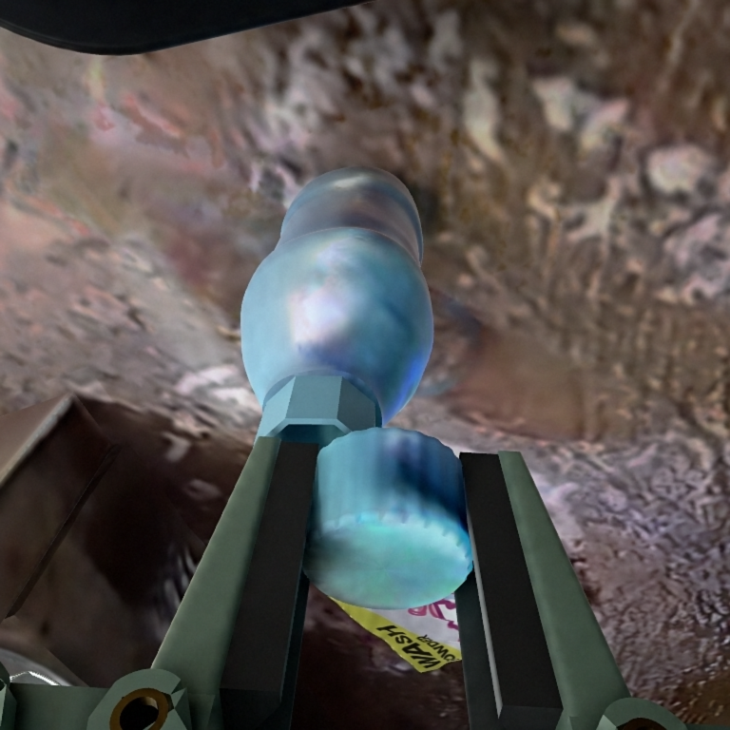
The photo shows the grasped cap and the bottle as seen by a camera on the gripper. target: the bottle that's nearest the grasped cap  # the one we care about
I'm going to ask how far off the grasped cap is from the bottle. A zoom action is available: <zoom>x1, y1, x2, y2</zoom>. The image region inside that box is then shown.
<zoom>140, 290, 580, 730</zoom>
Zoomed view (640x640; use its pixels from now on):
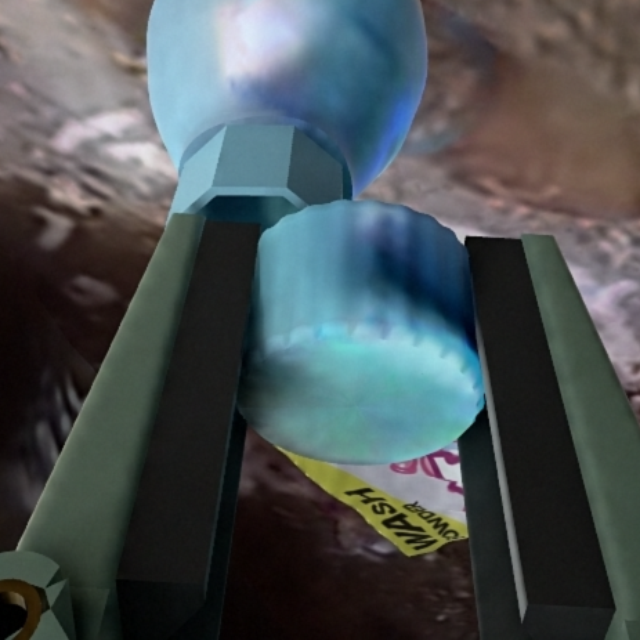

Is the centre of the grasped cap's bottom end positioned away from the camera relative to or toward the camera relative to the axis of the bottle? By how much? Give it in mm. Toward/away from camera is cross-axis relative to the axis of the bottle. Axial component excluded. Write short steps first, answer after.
Leading end at (359, 277), bottle at (254, 257)
Gap along the axis ≈ 4.4 mm
Pushed straight on, it lands at (359, 256)
Its miss has a component of 9.3 px toward the camera
Scale that way ≈ 5.37 px/mm
Offset = 9.3 / 5.37 = 1.7 mm
Answer: toward, 1.7 mm

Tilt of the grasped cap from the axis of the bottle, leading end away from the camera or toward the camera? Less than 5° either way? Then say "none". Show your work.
If it were straight, the grasped cap would be seen about 42° from end-on
It's seen about 51° from end-on
Its back end leans 51 - 42 = 9° away from the camera, so its leading end points toward the camera
Answer: toward

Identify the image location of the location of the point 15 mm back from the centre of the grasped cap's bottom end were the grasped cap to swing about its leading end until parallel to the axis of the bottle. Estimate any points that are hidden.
(359, 360)
